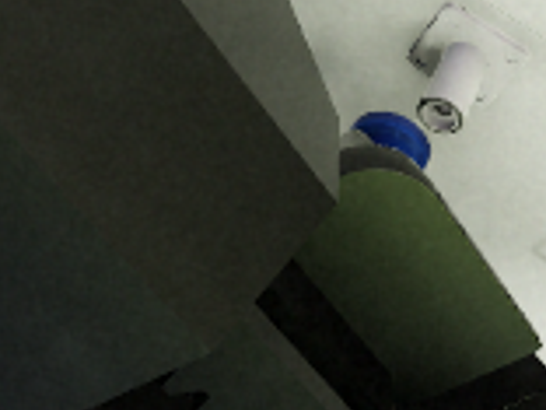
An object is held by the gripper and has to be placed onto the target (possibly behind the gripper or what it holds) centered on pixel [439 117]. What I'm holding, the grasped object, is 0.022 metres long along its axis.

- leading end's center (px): (391, 141)
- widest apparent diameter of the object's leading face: 84 px
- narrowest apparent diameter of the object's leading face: 57 px
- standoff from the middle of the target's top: 6 mm
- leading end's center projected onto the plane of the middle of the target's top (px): (402, 118)

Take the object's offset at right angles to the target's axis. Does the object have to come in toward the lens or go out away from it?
in

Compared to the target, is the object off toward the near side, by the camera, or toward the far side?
Toward the far side, 4 mm.

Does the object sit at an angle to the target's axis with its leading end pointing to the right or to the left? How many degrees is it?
1° left

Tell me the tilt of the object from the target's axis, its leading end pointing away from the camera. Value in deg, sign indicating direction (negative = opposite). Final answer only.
4

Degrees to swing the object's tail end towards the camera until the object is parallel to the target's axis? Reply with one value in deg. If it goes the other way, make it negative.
-4
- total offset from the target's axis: 7 mm
